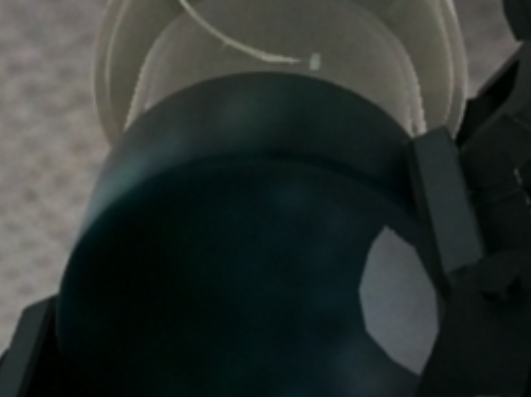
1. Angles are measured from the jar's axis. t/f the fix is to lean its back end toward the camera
false

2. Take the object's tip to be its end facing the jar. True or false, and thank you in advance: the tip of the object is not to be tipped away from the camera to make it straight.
True

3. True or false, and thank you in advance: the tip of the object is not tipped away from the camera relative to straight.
False

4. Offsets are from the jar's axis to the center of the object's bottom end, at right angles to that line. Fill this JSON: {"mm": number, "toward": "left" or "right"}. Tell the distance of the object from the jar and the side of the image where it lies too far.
{"mm": 0.9, "toward": "left"}

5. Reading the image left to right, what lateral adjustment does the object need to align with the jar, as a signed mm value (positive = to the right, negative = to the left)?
+0.9 mm

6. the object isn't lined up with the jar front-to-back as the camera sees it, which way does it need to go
forward, toward the camera
